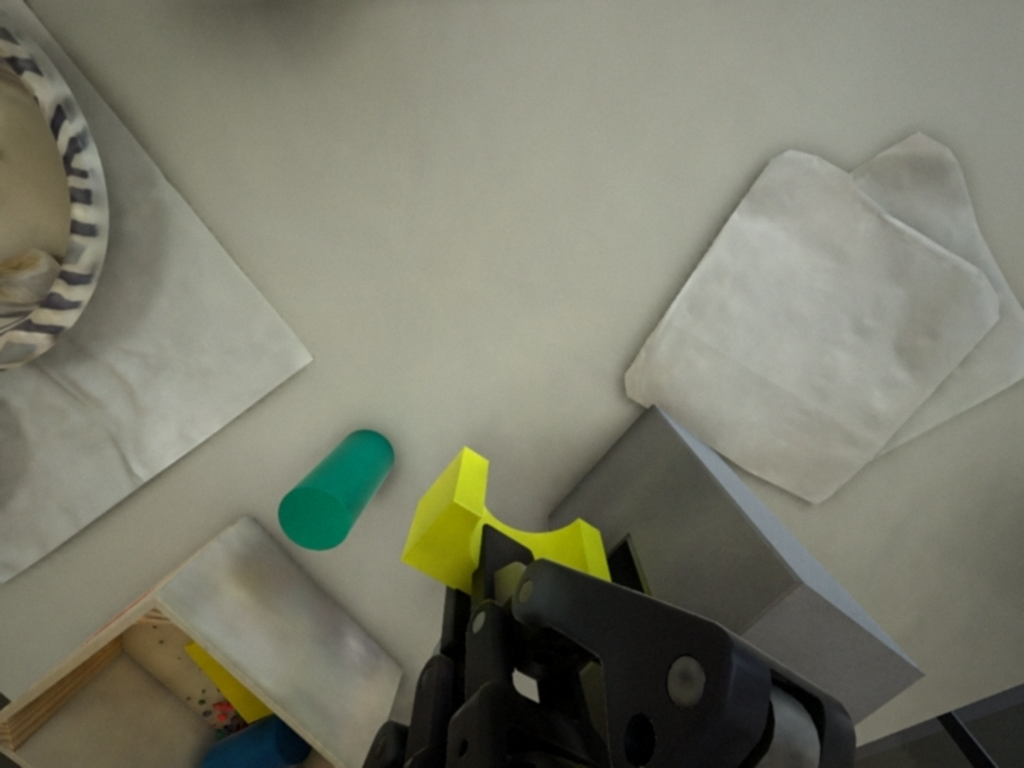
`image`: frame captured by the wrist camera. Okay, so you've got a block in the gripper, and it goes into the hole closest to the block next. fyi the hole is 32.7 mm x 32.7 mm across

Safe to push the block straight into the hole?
No. Tilt the block's tail end 4 degrees up in the image and 5 degrees away from the camera, pivoting on its leading end. Twist it 5 degrees counterclockwise, as seen from its tail end. Shift the block 8.0 mm toward the camera. Then push it straight in.
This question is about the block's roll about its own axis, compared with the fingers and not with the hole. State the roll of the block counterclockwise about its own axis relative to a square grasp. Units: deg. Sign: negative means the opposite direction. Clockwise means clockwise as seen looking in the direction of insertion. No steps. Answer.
-7
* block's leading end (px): (578, 584)
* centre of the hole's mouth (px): (604, 601)
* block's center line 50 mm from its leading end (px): (461, 515)
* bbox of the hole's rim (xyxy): [568, 539, 649, 673]
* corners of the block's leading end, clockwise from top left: (550, 575), (599, 530), (614, 595), (555, 644)
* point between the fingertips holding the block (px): (490, 555)
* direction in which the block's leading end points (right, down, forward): [0.80, 0.55, 0.23]
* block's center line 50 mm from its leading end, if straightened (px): (464, 505)
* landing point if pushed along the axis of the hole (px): (593, 594)
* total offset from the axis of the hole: 8.0 mm
